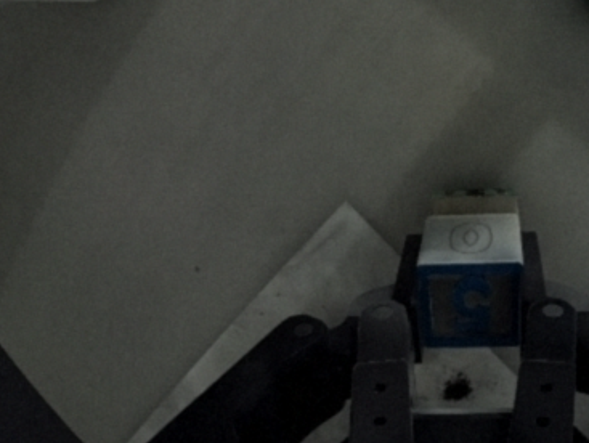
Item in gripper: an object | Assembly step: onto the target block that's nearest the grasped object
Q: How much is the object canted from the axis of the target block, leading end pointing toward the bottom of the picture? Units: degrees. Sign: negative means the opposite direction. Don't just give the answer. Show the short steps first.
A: Leading end at (473, 254)
20 mm back along its center line: (472, 290)
If it were straight, that would be at (472, 267)
The difference has a component of 24.1 px toward the bottom of the picture
At about 3.31 px/mm, that's 24.1 / 3.31 = 7.3 mm
Its tail end leans asin(7.3 / 20) = 21° that way, so its leading end points toward the top of the picture
Answer: -21
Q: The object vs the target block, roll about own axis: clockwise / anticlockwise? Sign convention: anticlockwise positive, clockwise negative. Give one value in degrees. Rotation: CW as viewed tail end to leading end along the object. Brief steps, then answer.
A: Across its leading end, its midline runs from (429, 255) to (518, 253)
Matched to the target block, that would run from (429, 256) to (518, 253)
So it's rolled about 1° clockwise
Answer: -1
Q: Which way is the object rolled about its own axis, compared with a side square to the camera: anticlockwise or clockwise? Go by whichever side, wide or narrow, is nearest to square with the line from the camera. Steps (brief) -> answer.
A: Across its leading end, its midline runs from (429, 255) to (518, 253)
Square to the camera, that would run from (428, 253) to (518, 256)
So it's rolled about 4° anticlockwise
Answer: anticlockwise
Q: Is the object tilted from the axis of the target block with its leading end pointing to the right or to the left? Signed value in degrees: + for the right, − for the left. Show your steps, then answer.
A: Leading end at (473, 254)
20 mm back along its center line: (472, 290)
If it were straight, that would be at (472, 267)
The difference has a component of 0.4 px to the right
At about 3.4 px/mm, that's 0.4 / 3.4 = 0.1 mm
Its tail end leans asin(0.1 / 20) = 0° that way
Answer: 0
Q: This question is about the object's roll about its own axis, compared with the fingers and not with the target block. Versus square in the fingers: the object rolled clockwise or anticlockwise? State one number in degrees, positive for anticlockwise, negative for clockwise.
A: 0
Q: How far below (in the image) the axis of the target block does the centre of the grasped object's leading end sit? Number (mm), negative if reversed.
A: 3.4
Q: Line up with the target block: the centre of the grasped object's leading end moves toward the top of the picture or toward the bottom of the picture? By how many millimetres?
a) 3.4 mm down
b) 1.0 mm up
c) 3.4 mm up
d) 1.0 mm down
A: c
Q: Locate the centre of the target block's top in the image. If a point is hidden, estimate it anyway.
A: (475, 240)
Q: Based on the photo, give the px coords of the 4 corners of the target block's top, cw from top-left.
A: (430, 198), (517, 194), (520, 282), (434, 285)
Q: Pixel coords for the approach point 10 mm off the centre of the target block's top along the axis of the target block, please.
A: (475, 245)
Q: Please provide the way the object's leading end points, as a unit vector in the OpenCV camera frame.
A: [0.08, -0.53, 0.85]
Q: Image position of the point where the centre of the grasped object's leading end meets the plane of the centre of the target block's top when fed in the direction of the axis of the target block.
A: (474, 250)
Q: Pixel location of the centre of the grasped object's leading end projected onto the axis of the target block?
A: (475, 244)
